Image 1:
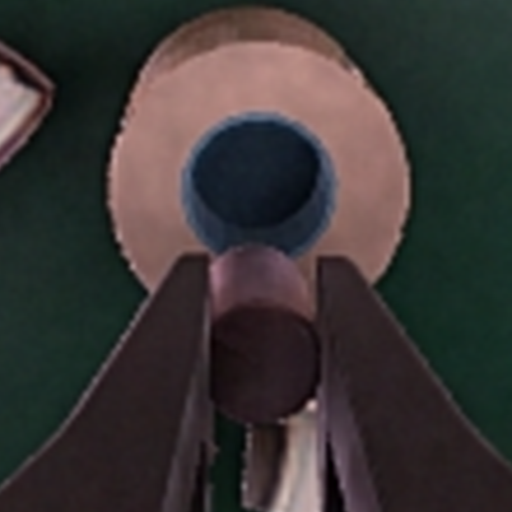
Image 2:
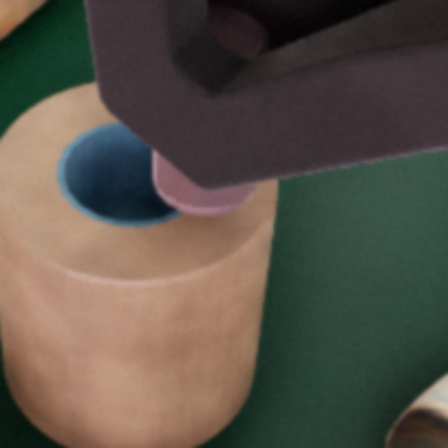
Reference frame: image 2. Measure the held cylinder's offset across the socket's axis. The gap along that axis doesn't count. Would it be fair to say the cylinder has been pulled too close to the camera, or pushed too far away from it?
pulled

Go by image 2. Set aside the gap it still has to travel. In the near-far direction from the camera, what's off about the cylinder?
It's too near the camera.

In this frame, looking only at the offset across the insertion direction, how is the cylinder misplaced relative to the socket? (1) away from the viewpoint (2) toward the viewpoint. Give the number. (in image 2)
2

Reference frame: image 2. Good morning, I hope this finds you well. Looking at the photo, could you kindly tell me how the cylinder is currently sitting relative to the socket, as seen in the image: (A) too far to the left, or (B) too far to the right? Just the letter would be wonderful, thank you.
B

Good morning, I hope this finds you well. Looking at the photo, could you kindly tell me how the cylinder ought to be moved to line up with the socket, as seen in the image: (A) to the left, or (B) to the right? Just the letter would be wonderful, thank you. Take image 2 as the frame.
A
